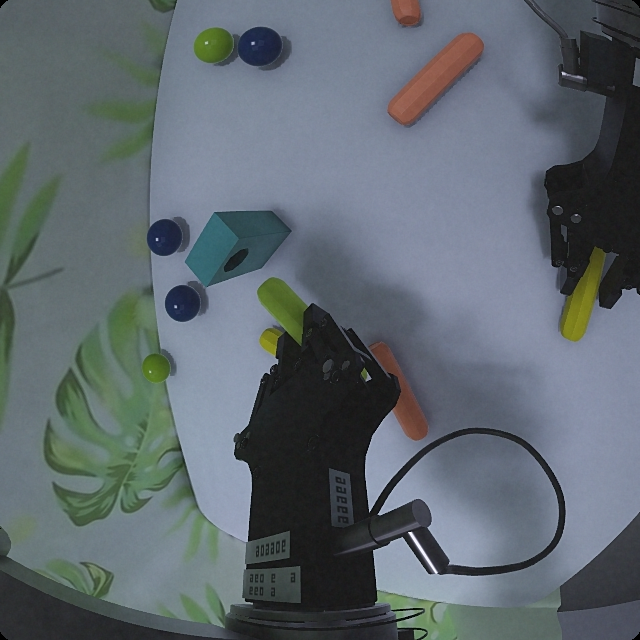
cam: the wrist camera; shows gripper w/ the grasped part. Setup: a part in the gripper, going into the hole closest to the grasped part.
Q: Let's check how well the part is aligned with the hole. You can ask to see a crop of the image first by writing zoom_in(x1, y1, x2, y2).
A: zoom_in(200, 240, 340, 380)
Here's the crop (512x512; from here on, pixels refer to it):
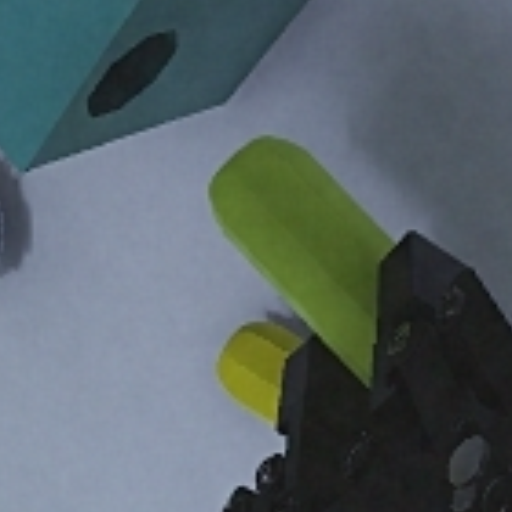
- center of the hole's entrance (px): (133, 74)
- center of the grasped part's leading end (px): (237, 163)
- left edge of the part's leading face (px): (203, 194)
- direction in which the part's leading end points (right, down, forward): [-0.69, -0.72, 0.02]
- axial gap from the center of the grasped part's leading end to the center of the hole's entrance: 23.2 mm
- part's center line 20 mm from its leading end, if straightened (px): (316, 249)
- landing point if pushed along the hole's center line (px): (149, 68)
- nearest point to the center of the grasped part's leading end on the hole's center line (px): (221, 171)
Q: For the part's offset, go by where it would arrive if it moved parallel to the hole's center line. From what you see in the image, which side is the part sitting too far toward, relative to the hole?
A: The right
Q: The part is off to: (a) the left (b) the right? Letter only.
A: b
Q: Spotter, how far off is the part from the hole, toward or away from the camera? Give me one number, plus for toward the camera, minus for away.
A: -3.5 mm
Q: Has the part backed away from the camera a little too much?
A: Yes
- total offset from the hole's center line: 4.5 mm
